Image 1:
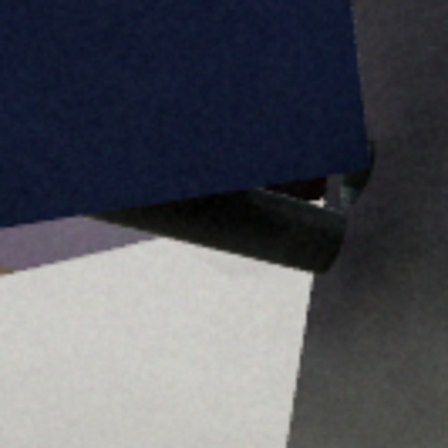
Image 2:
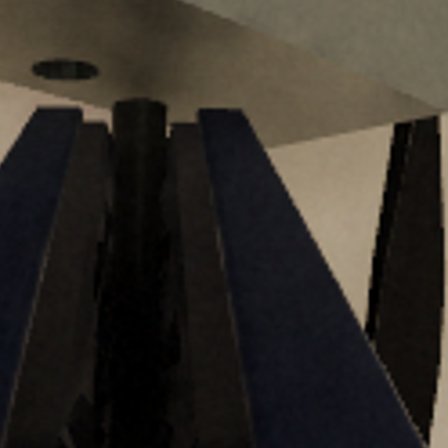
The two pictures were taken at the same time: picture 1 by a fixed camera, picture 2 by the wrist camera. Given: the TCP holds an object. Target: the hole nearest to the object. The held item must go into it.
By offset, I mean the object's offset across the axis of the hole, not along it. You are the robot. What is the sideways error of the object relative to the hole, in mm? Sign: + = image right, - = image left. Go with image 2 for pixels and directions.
+6.4 mm
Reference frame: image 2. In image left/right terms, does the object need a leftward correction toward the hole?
Yes
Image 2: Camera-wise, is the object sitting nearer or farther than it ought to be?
farther
